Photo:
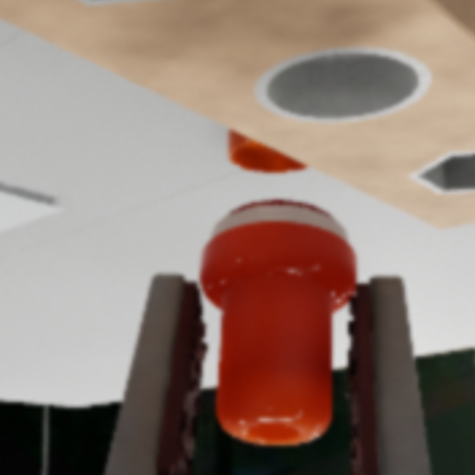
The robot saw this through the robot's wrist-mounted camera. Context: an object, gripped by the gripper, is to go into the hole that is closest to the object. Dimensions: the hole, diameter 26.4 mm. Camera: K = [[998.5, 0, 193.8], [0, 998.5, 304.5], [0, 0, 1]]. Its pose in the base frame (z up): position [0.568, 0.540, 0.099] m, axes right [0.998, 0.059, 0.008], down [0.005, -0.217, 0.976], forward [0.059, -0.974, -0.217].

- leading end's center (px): [279, 230]
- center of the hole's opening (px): [341, 88]
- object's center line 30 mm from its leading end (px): [274, 399]
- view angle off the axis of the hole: 65.5°
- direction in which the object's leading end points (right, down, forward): [0.06, -0.90, 0.42]
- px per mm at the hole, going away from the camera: 2.4
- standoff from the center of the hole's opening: 27 mm
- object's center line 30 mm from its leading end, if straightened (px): [284, 409]
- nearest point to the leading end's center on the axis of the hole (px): [348, 233]
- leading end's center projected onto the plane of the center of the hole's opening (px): [275, 84]
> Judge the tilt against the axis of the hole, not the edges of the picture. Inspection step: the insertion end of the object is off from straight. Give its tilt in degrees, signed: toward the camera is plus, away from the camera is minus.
-12.9°
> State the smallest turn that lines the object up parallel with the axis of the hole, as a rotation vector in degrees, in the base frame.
[12, 5, 0]
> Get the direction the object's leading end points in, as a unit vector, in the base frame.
[0.08, -0.21, -0.97]
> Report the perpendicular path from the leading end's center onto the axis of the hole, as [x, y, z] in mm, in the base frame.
[11.9, -1.2, 0.0]
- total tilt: 13.1°
